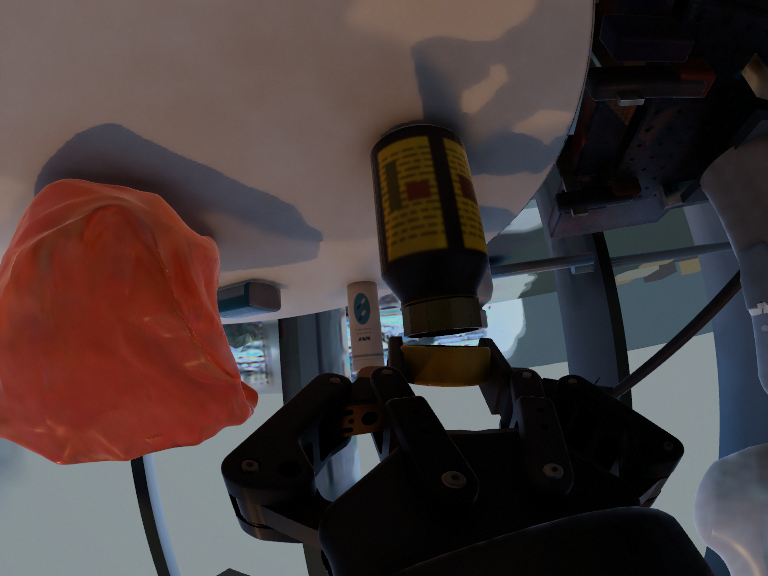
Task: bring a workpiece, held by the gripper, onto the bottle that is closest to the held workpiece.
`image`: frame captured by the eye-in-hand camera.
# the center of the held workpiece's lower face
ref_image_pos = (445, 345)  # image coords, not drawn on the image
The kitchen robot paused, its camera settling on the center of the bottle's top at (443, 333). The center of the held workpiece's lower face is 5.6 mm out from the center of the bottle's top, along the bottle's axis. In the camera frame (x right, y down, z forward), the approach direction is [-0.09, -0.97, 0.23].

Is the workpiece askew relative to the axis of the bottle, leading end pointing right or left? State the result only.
Right

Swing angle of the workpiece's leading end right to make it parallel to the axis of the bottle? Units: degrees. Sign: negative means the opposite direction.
-9

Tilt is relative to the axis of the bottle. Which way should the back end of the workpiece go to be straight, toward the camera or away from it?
Toward the camera, by 4°.

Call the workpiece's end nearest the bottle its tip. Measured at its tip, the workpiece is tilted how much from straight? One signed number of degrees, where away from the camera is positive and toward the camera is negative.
-4°

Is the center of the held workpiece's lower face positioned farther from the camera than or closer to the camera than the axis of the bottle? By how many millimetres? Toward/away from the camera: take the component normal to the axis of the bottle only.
Hard to tell from this view: probably between 17.0 mm closer and 7.0 mm farther. I'd look again from closer, or from another side.
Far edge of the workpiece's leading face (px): (445, 344)
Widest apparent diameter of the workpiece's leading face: 91 px
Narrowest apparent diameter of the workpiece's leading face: 3 px
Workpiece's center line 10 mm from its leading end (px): (444, 367)
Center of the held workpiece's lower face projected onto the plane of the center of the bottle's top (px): (443, 333)
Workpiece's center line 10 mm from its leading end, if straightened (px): (447, 367)
